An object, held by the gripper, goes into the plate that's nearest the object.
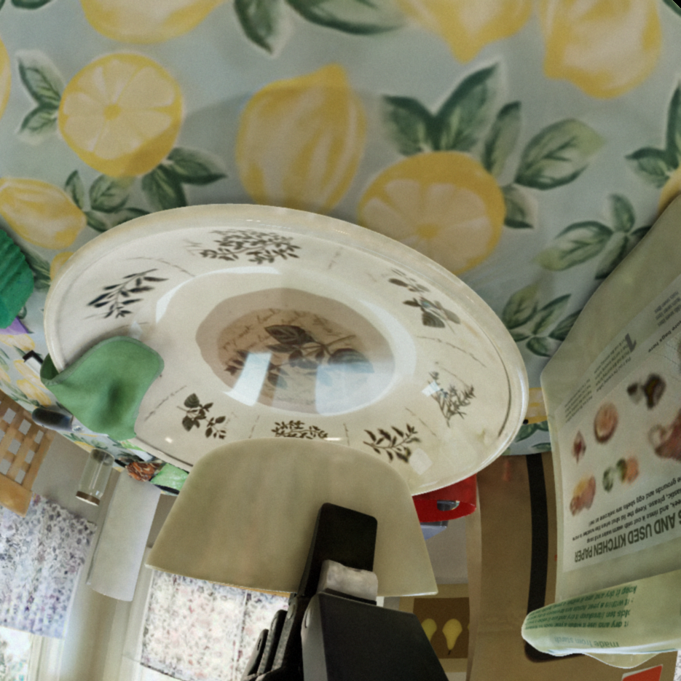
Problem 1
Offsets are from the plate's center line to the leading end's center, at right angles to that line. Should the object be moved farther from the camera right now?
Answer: Yes

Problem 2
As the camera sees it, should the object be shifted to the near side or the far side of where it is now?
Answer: the far side

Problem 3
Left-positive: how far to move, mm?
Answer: 25.2 mm

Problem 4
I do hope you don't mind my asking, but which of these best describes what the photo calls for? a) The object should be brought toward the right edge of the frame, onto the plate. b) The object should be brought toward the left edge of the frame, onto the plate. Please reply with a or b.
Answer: b

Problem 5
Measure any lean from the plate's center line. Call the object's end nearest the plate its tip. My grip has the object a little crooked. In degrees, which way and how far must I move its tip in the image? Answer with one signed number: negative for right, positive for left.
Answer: -3°
